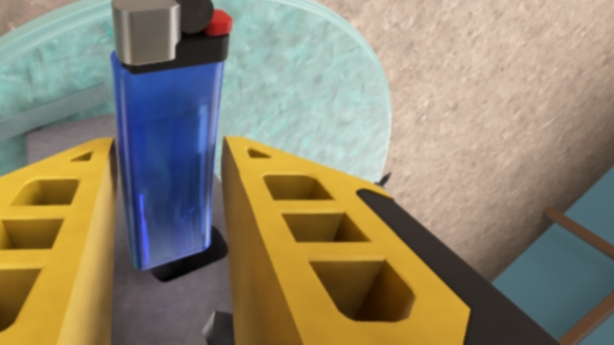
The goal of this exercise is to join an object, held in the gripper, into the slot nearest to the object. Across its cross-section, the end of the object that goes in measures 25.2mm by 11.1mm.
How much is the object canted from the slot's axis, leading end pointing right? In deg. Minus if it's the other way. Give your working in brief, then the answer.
Leading end at [169, 245]
50 mm back along its center line: [171, 114]
If it were straight, that would be at [173, 110]
The difference has a component of 1.6 px left
At about 4.16 px/mm, that's 1.6 / 4.16 = 0.4 mm
Its tail end leans asin(0.4 / 50) = 0° that way
So: 0
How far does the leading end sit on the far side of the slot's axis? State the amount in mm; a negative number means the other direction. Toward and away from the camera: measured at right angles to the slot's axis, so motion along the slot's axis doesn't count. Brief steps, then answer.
Leading end at [169, 245], slot at [187, 252]
Gap along the axis ≈ 12.6 mm
Pushed straight in, it lands at [168, 270]
Its miss has a component of 20.0 px toward the camera
Scale that way ≈ 2.94 px/mm
Offset = 20.0 / 2.94 = 6.8 mm
So: -6.8
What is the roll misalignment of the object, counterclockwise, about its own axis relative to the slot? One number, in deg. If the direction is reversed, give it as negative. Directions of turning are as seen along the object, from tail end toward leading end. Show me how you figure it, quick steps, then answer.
Across its leading end, its midline runs from [129, 255] to [207, 234]
Matched to the slot, that would run from [130, 259] to [206, 231]
So it's rolled about 5° clockwise
So: -5
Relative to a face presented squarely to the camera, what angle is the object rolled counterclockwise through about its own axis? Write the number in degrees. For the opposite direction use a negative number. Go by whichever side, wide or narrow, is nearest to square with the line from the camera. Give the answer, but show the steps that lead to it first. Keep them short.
Across its leading end, its midline runs from [129, 255] to [207, 234]
Square to the camera, that would run from [129, 243] to [210, 246]
So it's rolled about 17° counterclockwise
So: 17
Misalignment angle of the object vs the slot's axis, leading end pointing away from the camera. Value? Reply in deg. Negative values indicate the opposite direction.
2
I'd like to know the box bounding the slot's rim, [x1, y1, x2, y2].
[145, 225, 227, 281]
